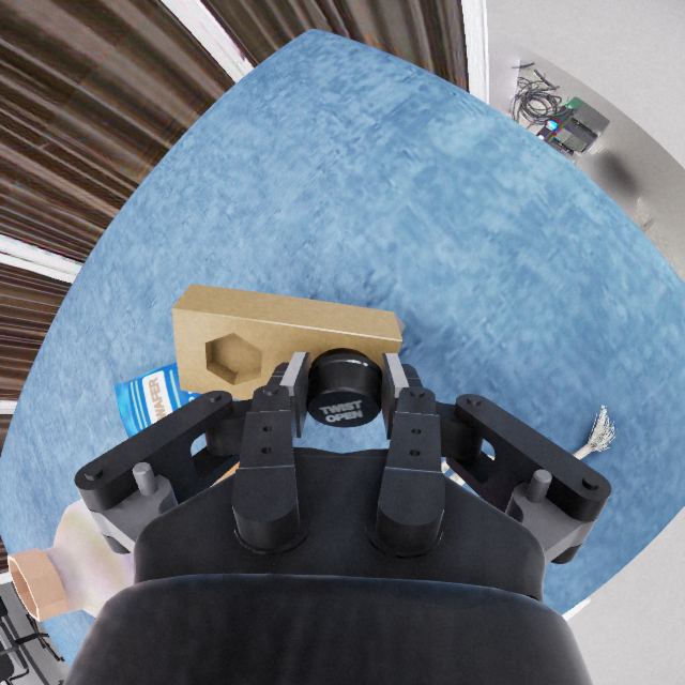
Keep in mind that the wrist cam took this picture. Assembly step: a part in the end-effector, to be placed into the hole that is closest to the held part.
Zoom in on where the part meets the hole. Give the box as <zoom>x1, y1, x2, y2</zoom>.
<zoom>300, 270, 470, 440</zoom>
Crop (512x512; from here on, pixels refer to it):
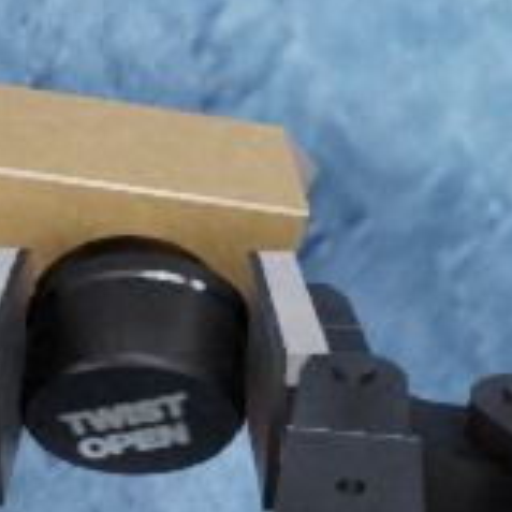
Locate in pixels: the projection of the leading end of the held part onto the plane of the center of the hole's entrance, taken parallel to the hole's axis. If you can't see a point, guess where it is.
(133, 250)
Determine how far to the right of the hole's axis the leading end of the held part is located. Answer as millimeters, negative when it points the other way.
1.6
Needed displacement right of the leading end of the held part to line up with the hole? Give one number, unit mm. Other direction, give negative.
-1.6
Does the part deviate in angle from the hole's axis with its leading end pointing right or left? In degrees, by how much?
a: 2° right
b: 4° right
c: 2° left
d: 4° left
b
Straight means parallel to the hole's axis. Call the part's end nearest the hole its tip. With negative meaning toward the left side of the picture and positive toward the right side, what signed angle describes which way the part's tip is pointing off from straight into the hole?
+4°
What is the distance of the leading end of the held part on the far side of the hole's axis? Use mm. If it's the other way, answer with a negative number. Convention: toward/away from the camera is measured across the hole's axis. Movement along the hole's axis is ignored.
-13.7
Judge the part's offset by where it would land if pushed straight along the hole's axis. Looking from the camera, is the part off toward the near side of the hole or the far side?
Near side
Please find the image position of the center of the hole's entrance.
(127, 317)
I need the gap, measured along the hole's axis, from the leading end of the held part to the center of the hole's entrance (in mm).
18.8 mm
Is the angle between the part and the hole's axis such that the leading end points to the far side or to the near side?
near side
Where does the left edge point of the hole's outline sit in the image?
(27, 322)
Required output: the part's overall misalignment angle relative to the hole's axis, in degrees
15°
